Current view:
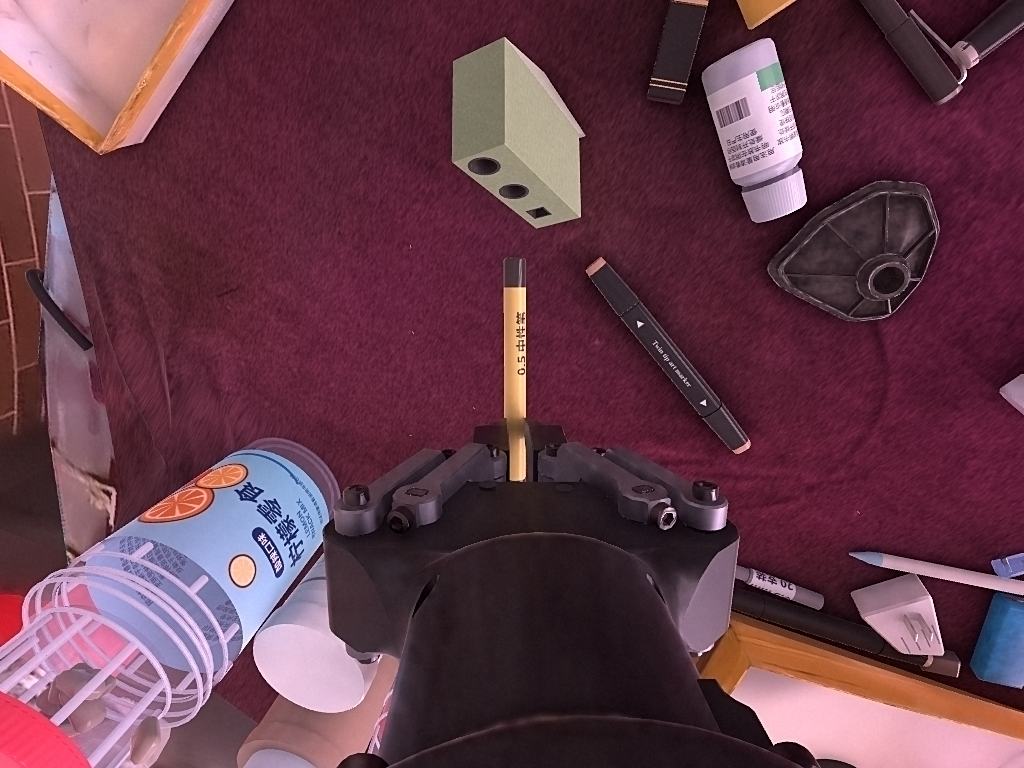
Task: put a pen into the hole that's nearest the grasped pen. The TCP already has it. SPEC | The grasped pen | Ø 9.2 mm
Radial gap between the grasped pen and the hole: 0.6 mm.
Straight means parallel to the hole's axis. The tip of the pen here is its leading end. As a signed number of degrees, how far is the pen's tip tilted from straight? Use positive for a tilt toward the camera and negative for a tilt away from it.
+18°
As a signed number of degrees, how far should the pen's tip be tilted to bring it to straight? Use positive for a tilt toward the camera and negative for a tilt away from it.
-18°
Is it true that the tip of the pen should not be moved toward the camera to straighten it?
Yes
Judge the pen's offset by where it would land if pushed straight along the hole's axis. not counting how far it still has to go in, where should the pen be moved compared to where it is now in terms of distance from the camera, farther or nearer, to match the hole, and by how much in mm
farther, 6 mm
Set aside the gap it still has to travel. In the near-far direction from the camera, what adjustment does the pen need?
Move it farther from the camera.
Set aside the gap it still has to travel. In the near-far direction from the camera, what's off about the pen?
It's too near the camera.
